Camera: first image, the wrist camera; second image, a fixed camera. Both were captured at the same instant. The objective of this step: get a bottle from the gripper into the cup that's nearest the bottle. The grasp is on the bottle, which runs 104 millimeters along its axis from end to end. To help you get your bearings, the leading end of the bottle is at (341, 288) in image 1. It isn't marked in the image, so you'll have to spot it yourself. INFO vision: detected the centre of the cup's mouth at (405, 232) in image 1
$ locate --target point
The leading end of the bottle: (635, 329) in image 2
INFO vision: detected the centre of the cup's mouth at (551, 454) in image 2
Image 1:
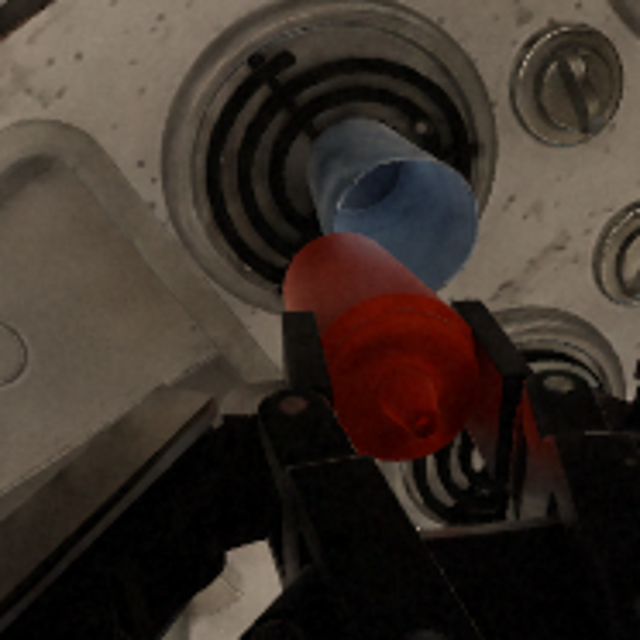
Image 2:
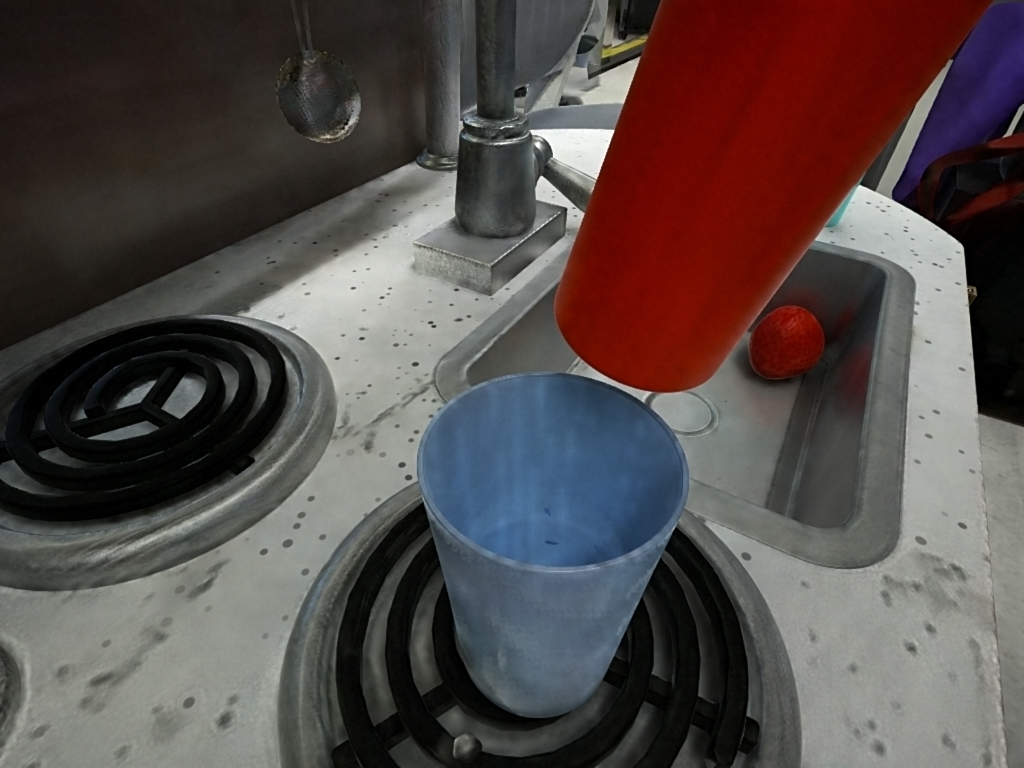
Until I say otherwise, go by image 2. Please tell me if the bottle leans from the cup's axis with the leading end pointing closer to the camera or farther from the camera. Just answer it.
farther
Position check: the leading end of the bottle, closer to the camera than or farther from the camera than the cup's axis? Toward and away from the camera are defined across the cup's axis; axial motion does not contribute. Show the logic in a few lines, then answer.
Image 2: leading end at (635, 329), cup at (551, 454)
Image 1: leading end at (341, 288), cup at (405, 232)
Let g be the gap along the axis, d the offset away from image 2's camera, and s the offset to the right in image 2
s ≈ 11.6 mm
In image 2 it looks 25.3 mm out along the axis: 0.69 g + 0.73 d - 0.06 s = 25.3
In image 1 it looks -24.3 mm across the axis (right is positive): -0.98 d - 0.2 s = -24.3
Solving: g = 13.9 mm, d = 22.4 mm
=> farther
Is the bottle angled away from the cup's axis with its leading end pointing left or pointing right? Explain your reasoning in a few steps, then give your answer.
Leading end at (635, 329)
50 mm back along its center line: (785, 48)
If it were straight, that would be at (696, 21)
The difference has a component of 88.1 px right
At about 7.96 px/mm, that's 88.1 / 7.96 = 11.1 mm
Its back end leans asin(11.1 / 50) = 13° that way, so its leading end points left
=> left
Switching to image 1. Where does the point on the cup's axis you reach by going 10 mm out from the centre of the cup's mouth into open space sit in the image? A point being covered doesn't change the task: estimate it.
(416, 245)
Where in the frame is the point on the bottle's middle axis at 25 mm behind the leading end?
(354, 309)
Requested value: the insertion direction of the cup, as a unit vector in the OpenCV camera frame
[-0.14, -0.42, 0.90]
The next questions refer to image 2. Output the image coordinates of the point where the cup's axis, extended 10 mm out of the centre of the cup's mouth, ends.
(556, 413)
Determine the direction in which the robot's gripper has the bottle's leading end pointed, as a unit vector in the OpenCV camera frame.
[-0.22, 0.64, 0.74]
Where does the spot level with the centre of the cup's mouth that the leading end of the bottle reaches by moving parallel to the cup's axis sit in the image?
(624, 386)
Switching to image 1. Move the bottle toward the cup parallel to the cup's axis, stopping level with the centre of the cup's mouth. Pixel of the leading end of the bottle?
(330, 268)
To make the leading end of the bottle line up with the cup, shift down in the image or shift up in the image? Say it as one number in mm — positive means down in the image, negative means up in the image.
-10.5
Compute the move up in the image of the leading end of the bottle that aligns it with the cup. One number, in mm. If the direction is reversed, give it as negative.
+10.5
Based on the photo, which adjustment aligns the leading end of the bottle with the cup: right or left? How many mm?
23.0 mm right
